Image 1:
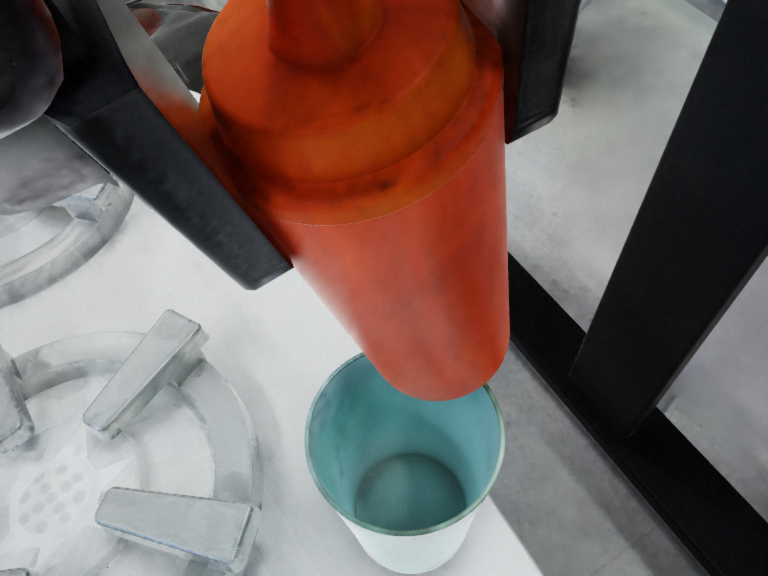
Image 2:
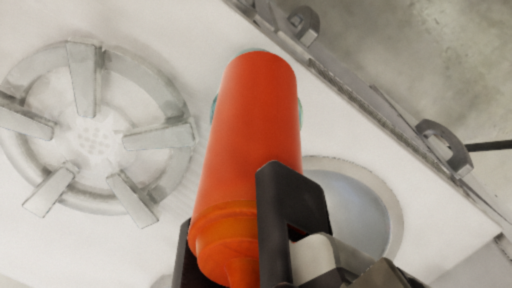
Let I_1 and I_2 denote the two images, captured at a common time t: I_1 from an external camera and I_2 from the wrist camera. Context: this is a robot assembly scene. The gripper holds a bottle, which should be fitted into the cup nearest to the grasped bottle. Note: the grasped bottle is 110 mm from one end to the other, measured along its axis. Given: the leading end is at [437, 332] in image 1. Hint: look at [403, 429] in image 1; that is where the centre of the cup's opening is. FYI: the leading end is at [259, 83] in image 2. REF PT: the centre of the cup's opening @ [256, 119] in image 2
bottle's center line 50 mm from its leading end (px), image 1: [399, 229]
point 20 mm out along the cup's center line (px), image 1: [400, 390]
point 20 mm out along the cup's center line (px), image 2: [257, 138]
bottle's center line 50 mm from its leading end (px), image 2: [253, 161]
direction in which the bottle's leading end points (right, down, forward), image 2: [0.05, -0.67, 0.74]
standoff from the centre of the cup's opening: 9.5 mm
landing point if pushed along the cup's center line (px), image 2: [258, 77]
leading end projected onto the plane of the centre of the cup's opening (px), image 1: [437, 352]

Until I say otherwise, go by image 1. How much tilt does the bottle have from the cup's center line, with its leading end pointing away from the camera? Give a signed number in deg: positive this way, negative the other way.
12

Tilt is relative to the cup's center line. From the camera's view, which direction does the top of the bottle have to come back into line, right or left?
Right

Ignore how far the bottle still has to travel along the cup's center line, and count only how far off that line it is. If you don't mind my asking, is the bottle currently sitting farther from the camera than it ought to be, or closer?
farther

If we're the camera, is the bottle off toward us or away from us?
away from us

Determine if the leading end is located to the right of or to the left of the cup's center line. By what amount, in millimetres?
right, 8.7 mm

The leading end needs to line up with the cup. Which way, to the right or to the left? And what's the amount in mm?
left, 8.7 mm
